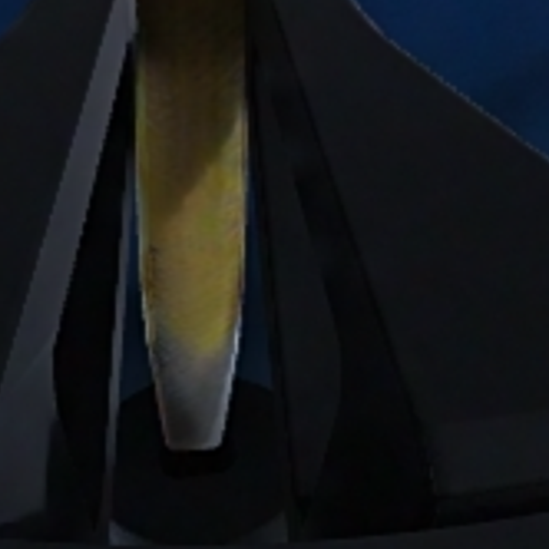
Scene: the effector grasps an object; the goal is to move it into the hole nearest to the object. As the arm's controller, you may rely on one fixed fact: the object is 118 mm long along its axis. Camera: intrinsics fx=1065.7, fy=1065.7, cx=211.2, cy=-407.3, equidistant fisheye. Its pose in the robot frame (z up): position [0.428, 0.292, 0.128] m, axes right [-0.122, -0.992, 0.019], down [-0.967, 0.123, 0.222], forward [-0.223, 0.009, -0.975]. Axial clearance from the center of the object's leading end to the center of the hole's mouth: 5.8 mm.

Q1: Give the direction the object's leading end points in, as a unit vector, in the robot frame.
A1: [-0.99, 0.13, 0.11]

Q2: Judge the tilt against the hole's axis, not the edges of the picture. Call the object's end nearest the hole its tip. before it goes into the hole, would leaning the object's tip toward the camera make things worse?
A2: yes

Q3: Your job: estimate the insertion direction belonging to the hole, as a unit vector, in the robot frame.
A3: [-1.00, 0.00, 0.00]

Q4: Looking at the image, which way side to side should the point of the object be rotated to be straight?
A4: Right
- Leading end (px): (193, 440)
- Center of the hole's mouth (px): (197, 456)
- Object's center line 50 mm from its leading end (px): (190, 193)
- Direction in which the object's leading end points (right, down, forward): [0.00, 0.99, 0.11]
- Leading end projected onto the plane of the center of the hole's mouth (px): (198, 458)
